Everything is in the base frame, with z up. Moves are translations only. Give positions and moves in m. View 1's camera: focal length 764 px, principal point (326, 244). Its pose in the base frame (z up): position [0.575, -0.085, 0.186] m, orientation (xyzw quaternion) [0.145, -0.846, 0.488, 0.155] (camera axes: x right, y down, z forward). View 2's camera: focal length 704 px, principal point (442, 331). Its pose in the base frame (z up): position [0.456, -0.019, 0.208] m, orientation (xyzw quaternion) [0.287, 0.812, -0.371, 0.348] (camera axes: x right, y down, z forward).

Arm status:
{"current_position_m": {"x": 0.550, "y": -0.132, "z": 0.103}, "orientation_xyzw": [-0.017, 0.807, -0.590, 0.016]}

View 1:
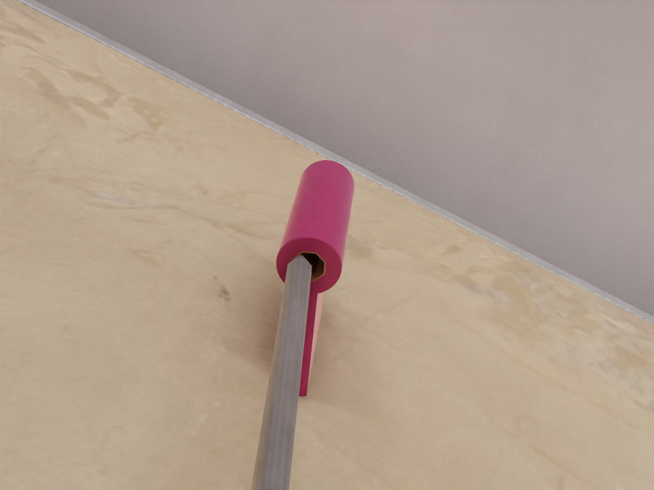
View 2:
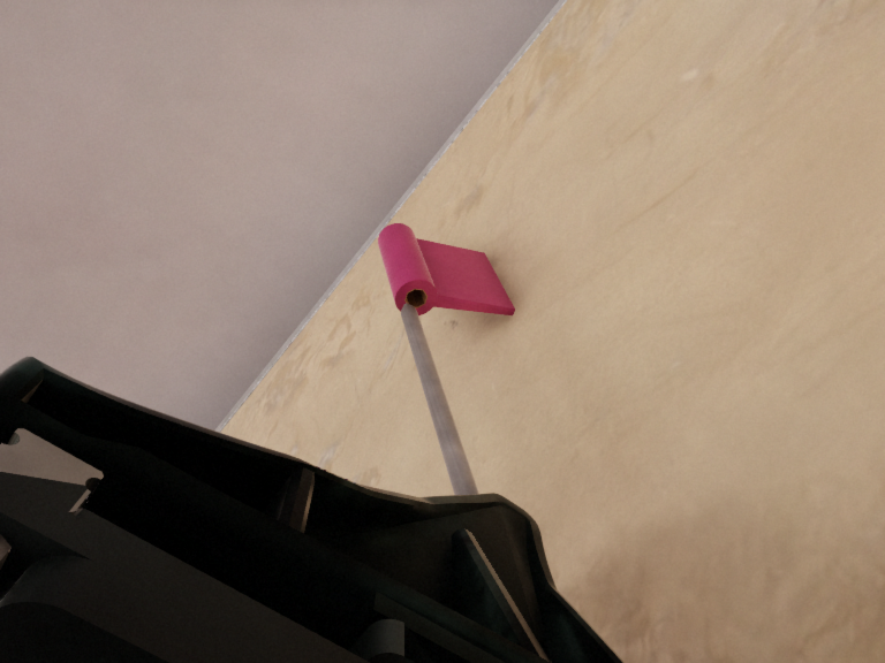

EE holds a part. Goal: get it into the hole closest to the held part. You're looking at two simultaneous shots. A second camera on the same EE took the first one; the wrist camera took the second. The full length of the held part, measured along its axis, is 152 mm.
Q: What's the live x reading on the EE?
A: 0.550
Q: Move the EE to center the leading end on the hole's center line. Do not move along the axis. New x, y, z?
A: {"x": 0.547, "y": -0.132, "z": 0.100}
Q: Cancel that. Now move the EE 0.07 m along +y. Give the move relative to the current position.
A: {"x": 0.000, "y": 0.070, "z": 0.000}
